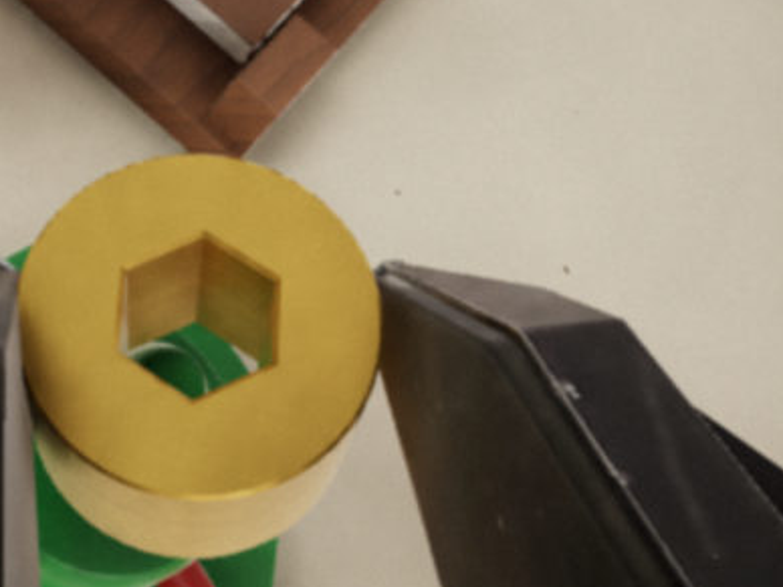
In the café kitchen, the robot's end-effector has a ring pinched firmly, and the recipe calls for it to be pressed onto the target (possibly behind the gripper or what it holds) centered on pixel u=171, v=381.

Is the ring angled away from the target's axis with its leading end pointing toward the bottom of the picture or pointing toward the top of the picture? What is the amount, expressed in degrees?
Down, 2°
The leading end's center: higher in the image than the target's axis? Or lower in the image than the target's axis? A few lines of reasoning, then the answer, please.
Leading end at (190, 394), target at (171, 381)
Gap along the axis ≈ 5.4 mm
Pushed straight on, it lands at (168, 413)
Its miss has a component of 32.0 px toward the bottom of the picture
Scale that way ≈ 11.53 px/mm
Offset = 32.0 / 11.53 = 2.8 mm
Answer: Lower
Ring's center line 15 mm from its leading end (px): (197, 324)
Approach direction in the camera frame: [-0.32, 0.46, 0.83]
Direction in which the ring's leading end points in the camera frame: [0.00, 0.51, 0.86]
